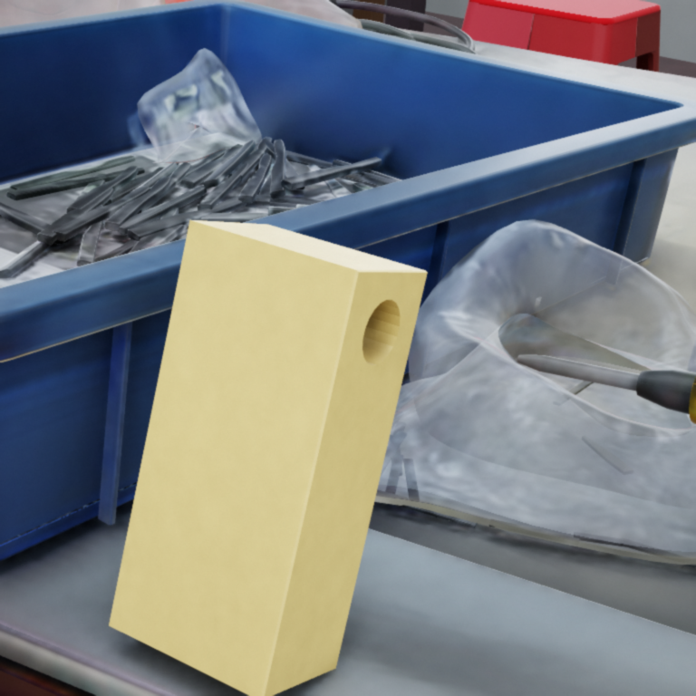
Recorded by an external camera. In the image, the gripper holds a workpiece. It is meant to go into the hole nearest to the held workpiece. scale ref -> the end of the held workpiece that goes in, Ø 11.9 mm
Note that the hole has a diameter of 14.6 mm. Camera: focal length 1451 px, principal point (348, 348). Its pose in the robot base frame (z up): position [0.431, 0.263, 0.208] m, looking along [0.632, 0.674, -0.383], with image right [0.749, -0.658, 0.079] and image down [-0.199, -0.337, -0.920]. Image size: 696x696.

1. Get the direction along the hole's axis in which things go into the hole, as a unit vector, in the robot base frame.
[-0.25, 0.97, 0.00]
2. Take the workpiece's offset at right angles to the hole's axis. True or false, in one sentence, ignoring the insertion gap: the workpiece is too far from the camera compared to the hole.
True, it is too far from the camera.
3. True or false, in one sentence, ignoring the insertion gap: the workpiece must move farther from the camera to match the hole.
False, it must not move farther from the camera.
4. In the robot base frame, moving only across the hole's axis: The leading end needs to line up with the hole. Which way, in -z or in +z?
-z
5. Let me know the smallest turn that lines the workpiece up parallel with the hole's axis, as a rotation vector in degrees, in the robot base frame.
[5, 1, -2]
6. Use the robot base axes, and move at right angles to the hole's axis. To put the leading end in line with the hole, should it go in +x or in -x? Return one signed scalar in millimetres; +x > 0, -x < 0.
-3.1
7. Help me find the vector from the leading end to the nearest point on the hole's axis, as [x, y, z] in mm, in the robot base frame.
[-3.1, -0.8, -2.4]
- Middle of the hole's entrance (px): (381, 332)
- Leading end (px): (518, 358)
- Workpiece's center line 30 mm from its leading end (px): (659, 386)
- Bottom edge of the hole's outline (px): (371, 365)
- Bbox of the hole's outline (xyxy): [362, 299, 399, 365]
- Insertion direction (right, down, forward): [-0.83, -0.28, 0.49]
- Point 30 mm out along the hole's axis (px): (504, 372)
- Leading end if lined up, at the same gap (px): (509, 374)
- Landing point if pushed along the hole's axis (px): (390, 318)
